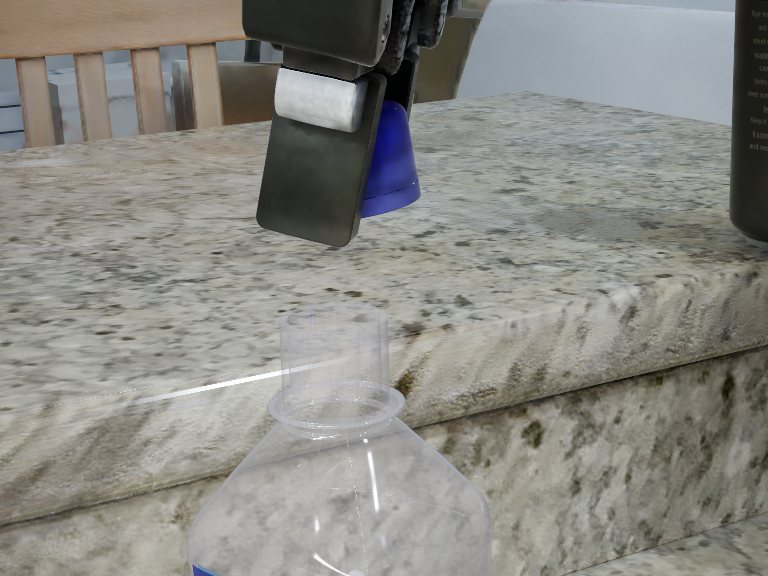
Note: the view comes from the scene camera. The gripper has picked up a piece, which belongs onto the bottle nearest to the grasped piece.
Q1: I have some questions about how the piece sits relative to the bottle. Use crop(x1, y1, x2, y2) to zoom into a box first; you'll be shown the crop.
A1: crop(190, 140, 480, 430)
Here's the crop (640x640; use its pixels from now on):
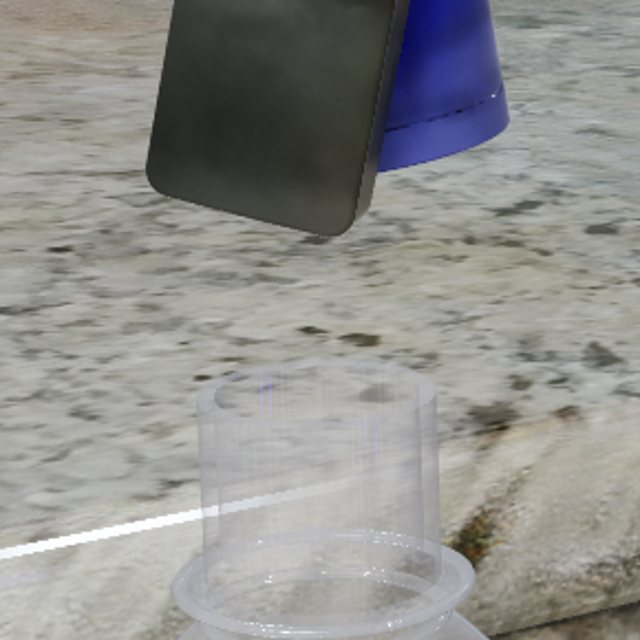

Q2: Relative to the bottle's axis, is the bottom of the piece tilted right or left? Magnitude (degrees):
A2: 7.6 degrees right

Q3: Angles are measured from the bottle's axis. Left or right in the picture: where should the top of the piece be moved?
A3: Right

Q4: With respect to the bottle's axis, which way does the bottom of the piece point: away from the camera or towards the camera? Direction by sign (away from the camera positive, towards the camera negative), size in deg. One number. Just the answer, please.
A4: -1.2

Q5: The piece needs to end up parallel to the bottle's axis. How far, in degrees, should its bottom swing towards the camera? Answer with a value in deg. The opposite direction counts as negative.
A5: -1.2

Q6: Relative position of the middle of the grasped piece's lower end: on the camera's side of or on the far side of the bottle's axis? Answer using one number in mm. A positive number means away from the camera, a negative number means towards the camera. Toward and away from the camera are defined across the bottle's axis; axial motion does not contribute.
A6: -0.3

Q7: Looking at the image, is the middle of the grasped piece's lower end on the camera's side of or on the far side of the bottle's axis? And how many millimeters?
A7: 0.3 mm to the camera's side

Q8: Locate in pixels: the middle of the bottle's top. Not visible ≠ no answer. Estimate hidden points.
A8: [316, 392]

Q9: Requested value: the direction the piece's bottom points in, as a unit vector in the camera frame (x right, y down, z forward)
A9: [0.16, 0.96, 0.24]

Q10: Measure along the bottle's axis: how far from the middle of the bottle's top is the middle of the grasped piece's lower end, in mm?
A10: 26.2 mm

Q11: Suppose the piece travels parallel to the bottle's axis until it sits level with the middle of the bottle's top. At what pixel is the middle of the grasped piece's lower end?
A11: [368, 391]
